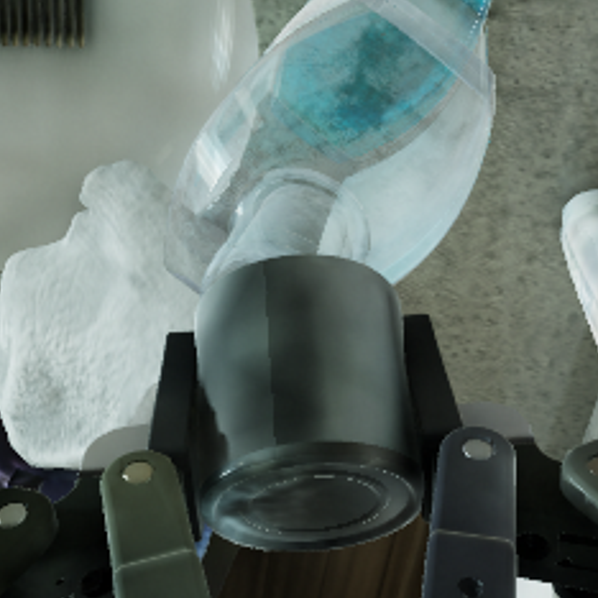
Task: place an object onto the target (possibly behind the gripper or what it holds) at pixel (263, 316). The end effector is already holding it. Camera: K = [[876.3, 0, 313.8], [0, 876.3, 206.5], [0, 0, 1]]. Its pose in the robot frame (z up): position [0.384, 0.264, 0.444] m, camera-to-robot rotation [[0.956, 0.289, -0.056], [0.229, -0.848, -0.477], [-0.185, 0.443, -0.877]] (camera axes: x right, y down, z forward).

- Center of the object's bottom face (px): (298,316)
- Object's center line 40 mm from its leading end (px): (313,499)
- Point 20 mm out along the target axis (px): (243,363)
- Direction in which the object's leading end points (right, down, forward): [-0.08, -0.74, 0.67]
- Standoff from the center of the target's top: 30 mm
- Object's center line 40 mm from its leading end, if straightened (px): (250,446)

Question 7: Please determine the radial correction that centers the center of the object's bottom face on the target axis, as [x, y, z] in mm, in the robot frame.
[-9.8, -24.8, 0.0]

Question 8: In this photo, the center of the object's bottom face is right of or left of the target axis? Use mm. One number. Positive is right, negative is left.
7

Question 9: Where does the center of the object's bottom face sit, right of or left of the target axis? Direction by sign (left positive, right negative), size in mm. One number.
-7

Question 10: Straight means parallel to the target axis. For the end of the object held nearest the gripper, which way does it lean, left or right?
right

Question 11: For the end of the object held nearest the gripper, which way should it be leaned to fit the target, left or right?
left

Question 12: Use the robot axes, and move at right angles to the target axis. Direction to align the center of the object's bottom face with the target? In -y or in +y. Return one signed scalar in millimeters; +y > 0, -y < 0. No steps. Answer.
-25

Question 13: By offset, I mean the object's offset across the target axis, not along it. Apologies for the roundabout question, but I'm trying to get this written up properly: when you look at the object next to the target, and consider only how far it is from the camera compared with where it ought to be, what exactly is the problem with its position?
It's too close to the camera

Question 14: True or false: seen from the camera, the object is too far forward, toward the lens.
True

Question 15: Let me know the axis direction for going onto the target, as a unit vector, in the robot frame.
[0.00, 0.00, -1.00]

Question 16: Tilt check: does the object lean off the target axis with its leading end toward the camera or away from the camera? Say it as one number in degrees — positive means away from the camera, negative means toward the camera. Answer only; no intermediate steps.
-16

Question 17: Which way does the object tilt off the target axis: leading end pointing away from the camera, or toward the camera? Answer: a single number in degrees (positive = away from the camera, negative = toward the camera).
-16
